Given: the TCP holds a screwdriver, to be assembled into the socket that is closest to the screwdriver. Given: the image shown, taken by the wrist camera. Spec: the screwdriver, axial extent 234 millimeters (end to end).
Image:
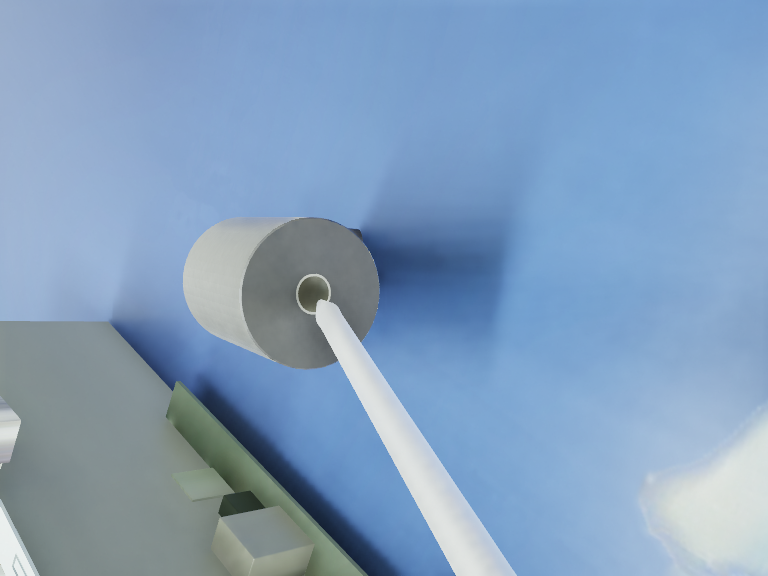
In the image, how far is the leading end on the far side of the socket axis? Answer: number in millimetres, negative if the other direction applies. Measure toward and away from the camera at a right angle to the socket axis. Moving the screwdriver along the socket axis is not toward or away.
1.3
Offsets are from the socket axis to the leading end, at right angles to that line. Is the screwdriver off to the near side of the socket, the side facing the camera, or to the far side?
far
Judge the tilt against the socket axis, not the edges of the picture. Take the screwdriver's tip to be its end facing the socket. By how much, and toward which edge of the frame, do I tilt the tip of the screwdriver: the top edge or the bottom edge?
13° toward the bottom edge
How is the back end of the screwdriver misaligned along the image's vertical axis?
Tilted down
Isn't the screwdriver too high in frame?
No
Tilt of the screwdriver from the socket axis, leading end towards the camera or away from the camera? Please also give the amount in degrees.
14 degrees away
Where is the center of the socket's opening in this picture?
[313, 294]
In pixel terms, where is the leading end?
[320, 303]
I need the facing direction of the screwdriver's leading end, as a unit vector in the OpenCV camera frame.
[-0.22, -0.25, 0.94]
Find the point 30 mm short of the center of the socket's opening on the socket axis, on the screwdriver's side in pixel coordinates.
[373, 306]
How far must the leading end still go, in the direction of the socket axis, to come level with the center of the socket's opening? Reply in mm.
2.4 mm
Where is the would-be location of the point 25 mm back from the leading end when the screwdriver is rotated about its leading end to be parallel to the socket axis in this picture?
[371, 315]
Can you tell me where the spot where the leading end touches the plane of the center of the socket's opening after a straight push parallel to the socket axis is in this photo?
[316, 302]
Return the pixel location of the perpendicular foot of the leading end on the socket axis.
[317, 295]
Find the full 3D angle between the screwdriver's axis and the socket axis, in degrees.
19
